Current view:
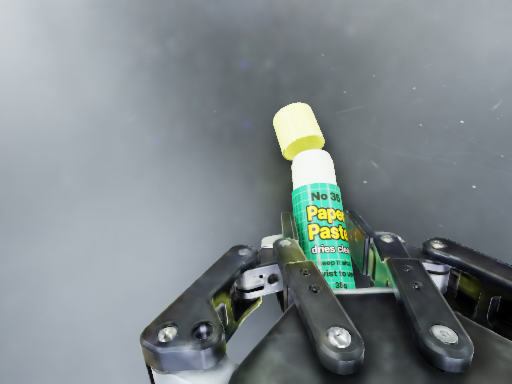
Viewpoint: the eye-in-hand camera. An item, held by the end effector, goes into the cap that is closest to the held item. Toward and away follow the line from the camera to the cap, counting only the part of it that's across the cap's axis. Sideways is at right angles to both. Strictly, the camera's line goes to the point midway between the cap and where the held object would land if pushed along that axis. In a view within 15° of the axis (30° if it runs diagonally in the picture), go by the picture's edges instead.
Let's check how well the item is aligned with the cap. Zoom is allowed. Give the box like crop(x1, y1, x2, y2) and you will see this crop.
crop(250, 100, 500, 350)
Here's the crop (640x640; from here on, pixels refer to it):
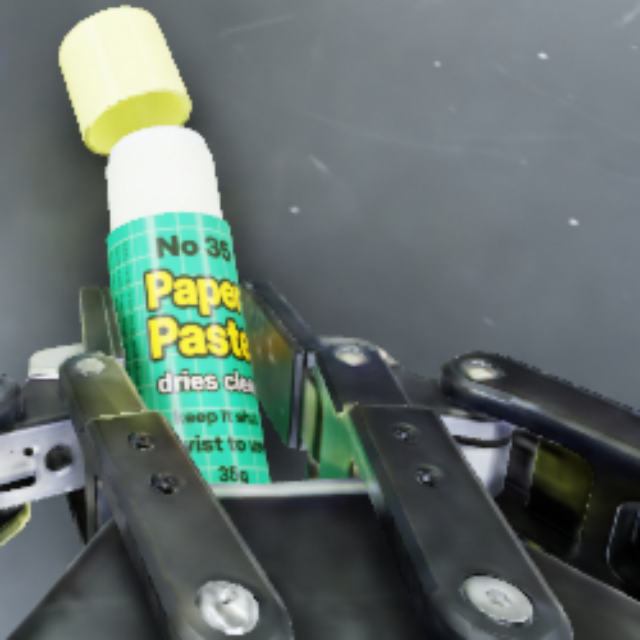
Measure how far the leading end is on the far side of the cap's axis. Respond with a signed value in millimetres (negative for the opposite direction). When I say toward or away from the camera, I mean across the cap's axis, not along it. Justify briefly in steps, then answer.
Leading end at (156,150), cap at (137,124)
Gap along the axis ≈ 12.0 mm
Pushed straight in, it lands at (143,113)
Its miss has a component of 7.8 px towards the camera
Scale that way ≈ 1.92 px/mm
Offset = 7.8 / 1.92 = 4.1 mm
=> -4.1
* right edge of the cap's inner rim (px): (186,105)
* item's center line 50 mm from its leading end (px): (179,336)
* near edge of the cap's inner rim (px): (127,98)
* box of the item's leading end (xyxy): [109, 124, 205, 172]
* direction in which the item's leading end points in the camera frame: [-0.02, -0.92, 0.39]
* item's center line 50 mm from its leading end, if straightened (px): (223,328)
